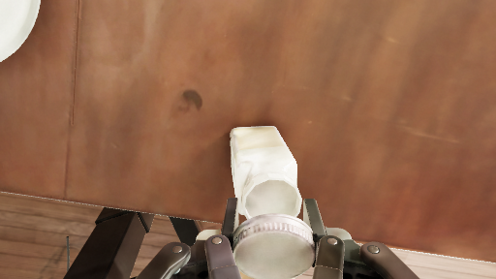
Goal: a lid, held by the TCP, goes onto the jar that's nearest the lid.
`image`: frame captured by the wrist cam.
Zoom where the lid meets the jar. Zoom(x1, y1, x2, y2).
zoom(190, 129, 340, 279)
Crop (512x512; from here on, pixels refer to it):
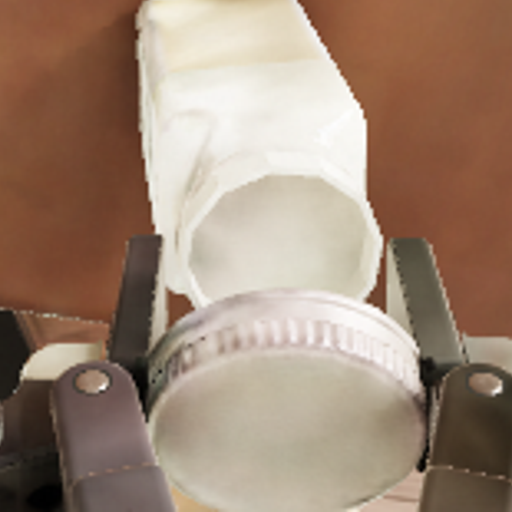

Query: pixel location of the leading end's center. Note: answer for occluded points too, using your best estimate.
[282, 385]

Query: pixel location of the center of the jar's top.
[281, 258]

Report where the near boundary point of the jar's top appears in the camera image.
[256, 170]

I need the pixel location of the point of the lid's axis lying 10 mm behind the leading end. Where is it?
[286, 439]

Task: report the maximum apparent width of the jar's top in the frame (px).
204

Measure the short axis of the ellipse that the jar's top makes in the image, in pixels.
176

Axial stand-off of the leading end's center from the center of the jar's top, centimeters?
3.65 cm

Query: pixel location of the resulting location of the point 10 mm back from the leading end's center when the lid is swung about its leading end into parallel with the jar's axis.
[293, 426]

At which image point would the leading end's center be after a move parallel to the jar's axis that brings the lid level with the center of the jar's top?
[250, 264]

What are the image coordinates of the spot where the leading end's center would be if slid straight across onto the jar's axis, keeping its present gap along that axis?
[319, 378]

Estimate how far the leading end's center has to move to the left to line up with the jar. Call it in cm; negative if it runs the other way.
-0.58

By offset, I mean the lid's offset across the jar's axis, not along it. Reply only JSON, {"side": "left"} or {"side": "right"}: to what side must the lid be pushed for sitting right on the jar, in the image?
{"side": "right"}

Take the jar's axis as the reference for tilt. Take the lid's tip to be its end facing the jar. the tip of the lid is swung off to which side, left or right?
right

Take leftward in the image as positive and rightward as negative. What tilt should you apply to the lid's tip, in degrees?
9°

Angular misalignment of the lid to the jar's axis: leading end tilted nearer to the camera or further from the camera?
nearer
